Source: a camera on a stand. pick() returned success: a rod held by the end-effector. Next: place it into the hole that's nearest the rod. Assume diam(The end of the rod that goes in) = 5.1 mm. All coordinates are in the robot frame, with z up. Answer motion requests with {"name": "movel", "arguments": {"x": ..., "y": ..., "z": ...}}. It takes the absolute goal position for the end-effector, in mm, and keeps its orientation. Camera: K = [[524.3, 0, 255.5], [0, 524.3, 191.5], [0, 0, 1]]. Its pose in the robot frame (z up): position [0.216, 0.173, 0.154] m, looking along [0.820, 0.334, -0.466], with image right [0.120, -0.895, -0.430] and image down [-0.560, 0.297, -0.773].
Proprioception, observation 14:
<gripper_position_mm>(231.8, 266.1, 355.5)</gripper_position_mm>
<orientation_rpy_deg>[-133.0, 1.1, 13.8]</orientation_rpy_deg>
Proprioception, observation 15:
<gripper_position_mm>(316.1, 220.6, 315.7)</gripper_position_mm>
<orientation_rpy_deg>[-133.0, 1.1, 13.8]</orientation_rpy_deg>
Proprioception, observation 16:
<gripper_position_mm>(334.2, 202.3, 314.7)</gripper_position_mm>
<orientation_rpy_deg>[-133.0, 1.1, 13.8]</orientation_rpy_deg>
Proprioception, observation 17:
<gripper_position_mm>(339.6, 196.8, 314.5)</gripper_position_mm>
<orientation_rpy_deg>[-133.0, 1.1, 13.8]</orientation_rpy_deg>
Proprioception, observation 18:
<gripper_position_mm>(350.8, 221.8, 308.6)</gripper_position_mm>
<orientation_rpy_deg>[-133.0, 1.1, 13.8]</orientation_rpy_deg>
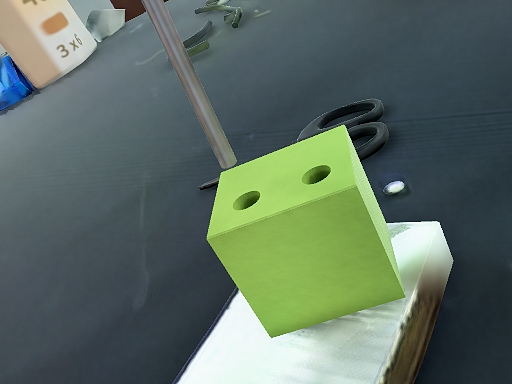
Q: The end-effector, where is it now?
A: (350.8, 221.8, 308.6)
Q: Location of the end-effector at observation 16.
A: (334.2, 202.3, 314.7)
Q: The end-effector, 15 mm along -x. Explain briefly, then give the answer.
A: Now at (350.8, 221.8, 308.6)
Move by (-15.0, 0.0, 0.0)
x: 350.8 - 15.0 = 335.8
y: 221.8 + 0.0 = 221.8
z: 308.6 + 0.0 = 308.6
So: {"name": "movel", "arguments": {"x": 335.8, "y": 221.8, "z": 308.6}}
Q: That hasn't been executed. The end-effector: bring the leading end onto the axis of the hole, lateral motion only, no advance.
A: {"name": "movel", "arguments": {"x": 346.9, "y": 221.1, "z": 308.6}}
